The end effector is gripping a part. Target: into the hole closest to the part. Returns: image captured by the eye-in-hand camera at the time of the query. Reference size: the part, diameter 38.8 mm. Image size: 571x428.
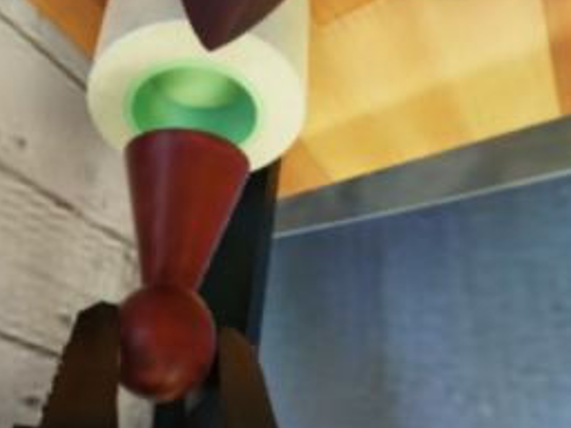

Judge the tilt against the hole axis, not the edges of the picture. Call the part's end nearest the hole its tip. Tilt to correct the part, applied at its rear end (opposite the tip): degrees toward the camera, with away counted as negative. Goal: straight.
9°

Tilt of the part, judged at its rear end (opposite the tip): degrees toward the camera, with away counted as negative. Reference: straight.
-9°

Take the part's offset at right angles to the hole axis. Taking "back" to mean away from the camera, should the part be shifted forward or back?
back

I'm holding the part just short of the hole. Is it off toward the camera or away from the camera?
It's off toward the camera.
